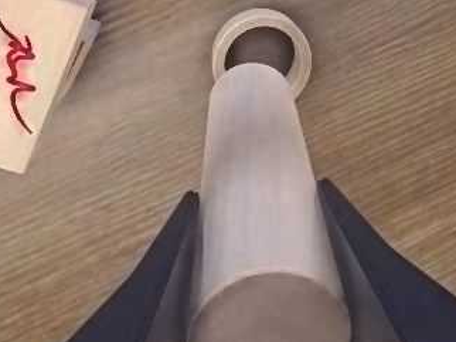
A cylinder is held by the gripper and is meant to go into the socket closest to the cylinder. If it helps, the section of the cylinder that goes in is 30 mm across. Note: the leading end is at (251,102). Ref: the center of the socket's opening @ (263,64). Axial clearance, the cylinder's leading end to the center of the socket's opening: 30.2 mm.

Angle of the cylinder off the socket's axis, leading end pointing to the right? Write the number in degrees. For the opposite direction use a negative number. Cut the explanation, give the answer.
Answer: +5
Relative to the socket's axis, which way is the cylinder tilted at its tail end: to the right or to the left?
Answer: Left
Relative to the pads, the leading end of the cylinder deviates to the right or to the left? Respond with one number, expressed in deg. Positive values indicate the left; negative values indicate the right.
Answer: 0
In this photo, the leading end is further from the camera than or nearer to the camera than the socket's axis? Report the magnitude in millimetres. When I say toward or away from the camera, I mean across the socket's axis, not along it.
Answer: Further, 1.0 mm
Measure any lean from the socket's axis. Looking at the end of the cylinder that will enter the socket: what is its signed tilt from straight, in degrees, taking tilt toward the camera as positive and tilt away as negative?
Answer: 4°
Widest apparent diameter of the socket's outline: 81 px
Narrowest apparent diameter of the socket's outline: 75 px
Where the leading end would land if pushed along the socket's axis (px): (243,74)
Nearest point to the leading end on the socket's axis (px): (273,91)
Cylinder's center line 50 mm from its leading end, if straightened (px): (271,177)
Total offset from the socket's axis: 8.9 mm
